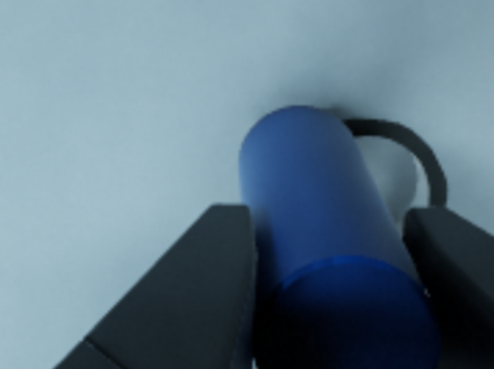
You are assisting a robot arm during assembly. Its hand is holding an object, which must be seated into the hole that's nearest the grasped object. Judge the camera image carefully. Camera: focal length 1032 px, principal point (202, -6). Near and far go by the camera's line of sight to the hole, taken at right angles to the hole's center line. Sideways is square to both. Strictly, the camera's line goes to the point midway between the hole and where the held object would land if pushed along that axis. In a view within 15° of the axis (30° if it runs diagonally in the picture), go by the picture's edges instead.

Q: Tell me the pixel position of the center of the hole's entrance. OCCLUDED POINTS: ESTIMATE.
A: (367, 197)
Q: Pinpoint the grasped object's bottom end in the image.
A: (298, 163)
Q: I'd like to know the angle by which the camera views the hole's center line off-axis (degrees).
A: 20
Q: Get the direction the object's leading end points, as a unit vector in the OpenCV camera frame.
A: [0.01, -0.15, 0.99]
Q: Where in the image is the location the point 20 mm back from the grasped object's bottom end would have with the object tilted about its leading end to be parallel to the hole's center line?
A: (316, 211)
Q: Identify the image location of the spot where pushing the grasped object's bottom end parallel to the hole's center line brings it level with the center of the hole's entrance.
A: (295, 153)
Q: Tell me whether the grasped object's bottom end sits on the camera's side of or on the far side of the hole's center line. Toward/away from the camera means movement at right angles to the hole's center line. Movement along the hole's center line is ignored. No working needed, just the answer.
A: Camera's side
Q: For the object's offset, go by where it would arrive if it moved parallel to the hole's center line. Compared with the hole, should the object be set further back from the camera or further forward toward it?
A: Further back
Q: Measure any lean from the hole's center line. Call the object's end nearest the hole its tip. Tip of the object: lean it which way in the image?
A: Left
